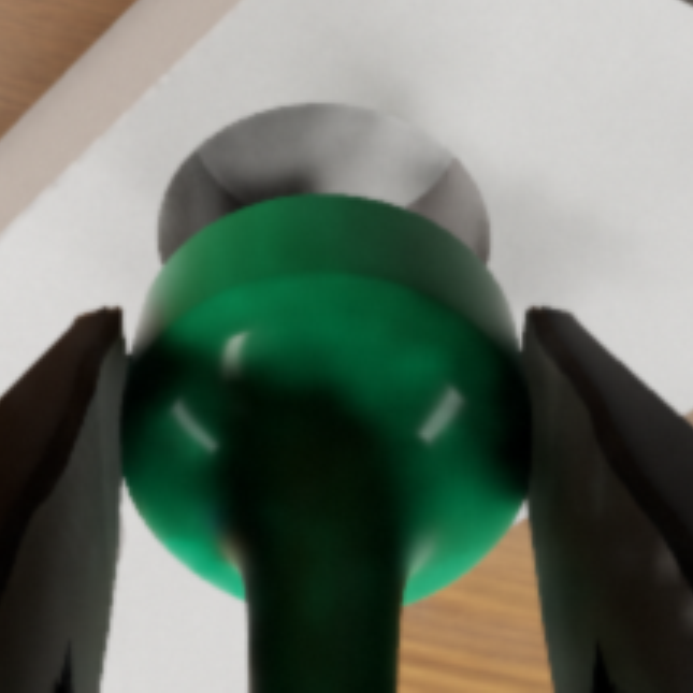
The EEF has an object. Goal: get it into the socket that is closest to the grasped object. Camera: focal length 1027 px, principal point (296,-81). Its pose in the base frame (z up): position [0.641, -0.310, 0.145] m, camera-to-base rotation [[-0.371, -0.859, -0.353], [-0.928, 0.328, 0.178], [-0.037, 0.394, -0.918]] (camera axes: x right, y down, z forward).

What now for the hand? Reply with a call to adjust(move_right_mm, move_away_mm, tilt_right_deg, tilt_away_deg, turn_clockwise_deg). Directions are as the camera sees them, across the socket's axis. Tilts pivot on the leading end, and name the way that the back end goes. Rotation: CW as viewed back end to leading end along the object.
adjust(-0.6, 1.7, 0, 5, 0)
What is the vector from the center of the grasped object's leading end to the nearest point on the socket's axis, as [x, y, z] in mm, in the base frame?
[-1.4, 1.2, 0.0]
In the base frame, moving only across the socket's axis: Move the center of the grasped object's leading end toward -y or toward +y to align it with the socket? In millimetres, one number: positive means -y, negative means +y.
-1
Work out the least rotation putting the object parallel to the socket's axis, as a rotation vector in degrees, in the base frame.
[-2, -5, 0]
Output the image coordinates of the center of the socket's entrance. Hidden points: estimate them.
(322,244)
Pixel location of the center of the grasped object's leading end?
(325,358)
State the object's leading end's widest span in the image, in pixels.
383
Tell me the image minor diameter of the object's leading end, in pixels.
314
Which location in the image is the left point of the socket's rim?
(157,239)
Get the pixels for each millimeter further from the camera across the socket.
6.3
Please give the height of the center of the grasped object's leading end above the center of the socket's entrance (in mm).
20
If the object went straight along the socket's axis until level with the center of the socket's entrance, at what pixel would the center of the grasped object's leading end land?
(327,233)
